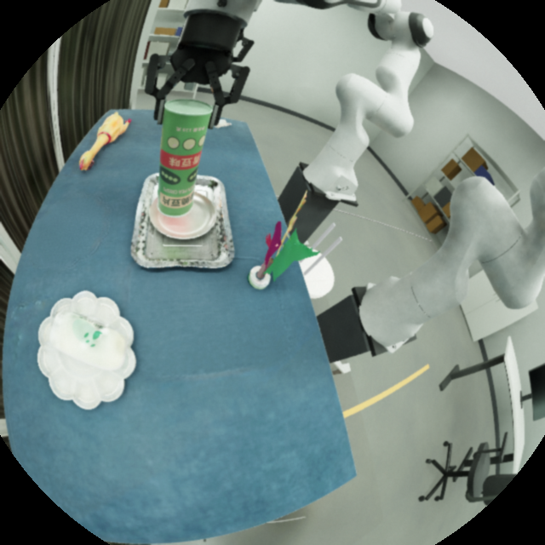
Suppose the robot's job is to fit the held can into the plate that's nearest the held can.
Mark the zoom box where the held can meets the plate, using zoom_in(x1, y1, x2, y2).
zoom_in(100, 70, 330, 300)
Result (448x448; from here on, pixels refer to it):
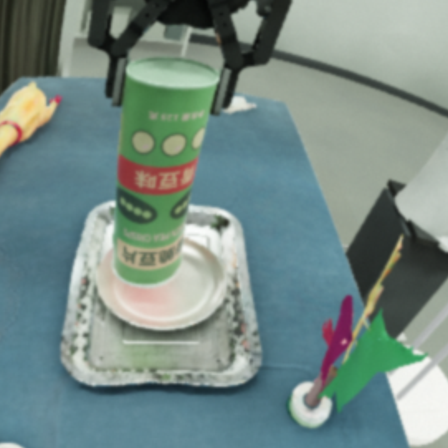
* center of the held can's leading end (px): (146, 263)
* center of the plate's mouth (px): (162, 275)
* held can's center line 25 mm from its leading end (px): (147, 245)
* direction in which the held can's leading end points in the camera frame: [-0.37, 0.49, 0.79]
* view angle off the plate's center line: 45°
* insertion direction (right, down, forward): [-0.39, 0.49, 0.78]
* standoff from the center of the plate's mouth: 11.5 mm
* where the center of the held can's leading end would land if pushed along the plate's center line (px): (145, 271)
